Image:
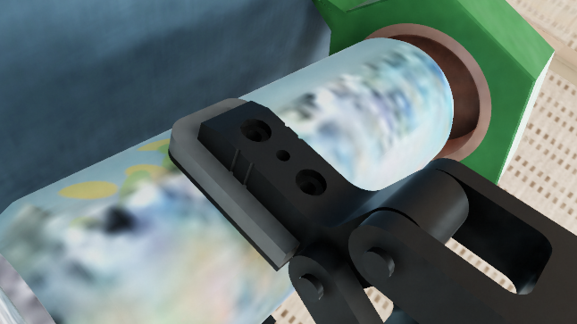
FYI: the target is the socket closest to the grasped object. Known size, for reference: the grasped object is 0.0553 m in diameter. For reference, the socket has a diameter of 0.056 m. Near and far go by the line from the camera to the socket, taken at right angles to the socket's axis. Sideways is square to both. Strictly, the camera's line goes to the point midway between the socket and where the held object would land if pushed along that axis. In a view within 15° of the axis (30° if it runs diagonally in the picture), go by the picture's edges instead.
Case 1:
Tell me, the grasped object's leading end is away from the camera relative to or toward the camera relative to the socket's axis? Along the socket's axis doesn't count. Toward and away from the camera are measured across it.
Away
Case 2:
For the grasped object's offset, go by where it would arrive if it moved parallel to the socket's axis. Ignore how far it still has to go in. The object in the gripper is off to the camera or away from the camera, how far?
Away from the camera, 2.5 mm.
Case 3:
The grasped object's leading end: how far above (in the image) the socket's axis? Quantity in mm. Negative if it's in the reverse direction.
4.8
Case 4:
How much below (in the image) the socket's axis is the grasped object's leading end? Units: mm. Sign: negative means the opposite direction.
-4.8
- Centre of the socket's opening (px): x=412, y=99
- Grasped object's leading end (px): x=396, y=99
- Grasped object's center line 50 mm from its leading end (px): x=323, y=148
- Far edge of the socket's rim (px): x=374, y=134
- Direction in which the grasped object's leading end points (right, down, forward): [0.59, -0.38, 0.71]
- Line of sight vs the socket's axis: 34 deg
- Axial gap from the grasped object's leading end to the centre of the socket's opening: 4.8 mm
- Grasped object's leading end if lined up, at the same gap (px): x=408, y=104
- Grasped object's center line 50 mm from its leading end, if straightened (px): x=332, y=156
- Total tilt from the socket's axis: 5 deg
